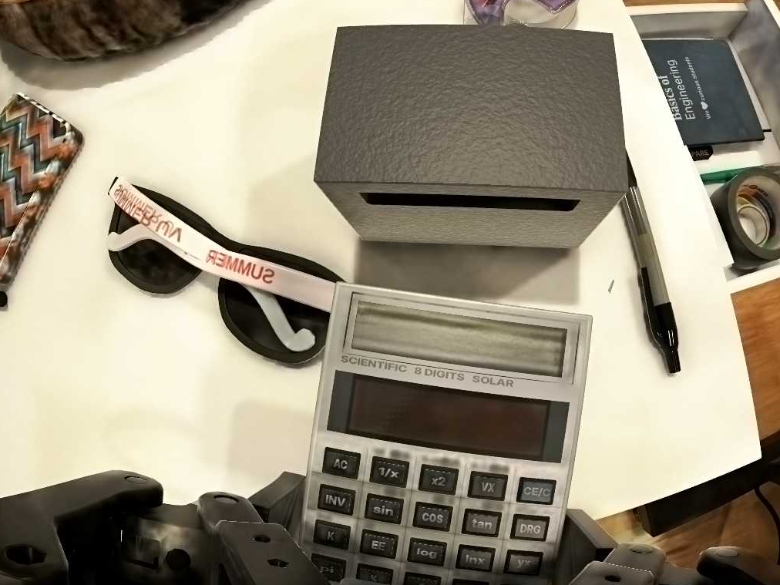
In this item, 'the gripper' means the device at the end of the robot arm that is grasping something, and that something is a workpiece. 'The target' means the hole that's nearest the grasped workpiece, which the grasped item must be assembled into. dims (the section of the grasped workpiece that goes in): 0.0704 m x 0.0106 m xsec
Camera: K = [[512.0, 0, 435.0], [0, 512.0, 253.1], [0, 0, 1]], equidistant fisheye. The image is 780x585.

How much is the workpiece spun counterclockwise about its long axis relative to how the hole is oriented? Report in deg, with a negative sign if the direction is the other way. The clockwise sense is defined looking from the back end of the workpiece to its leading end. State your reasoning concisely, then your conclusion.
Across its leading end, its midline runs from (340, 283) to (588, 317)
Matched to the hole, that would run from (341, 284) to (588, 316)
So it's rolled about 2° clockwise
Final answer: -2
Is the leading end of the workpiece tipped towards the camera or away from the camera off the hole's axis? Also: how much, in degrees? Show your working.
If it were straight, the workpiece would be seen about 83° from end-on
It's seen about 82° from end-on
Its back end leans 83 - 82 = 1° towards the camera, so its leading end points away from the camera
Final answer: 1° away
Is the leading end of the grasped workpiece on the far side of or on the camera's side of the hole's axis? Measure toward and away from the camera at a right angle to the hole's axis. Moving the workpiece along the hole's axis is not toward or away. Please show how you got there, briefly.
Leading end at (464, 301), hole at (469, 201)
Gap along the axis ≈ 36.4 mm
Pushed straight in, it lands at (469, 176)
Its miss has a component of 25.2 px towards the camera
Scale that way ≈ 1.07 px/mm
Offset = 25.2 / 1.07 = 23.6 mm
Final answer: camera's side
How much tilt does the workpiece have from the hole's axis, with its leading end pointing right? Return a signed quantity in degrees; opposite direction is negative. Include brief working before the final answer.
Leading end at (464, 301)
50 mm back along its center line: (437, 481)
If it were straight, that would be at (454, 482)
The difference has a component of 16.9 px left
At about 3.7 px/mm, that's 16.9 / 3.7 = 4.6 mm
Its back end leans asin(4.6 / 50) = 5° that way, so its leading end points right
Final answer: 5
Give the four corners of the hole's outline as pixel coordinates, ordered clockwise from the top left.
(358, 192), (581, 199), (573, 211), (366, 204)
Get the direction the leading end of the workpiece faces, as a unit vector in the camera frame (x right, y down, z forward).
[0.14, -0.97, 0.22]
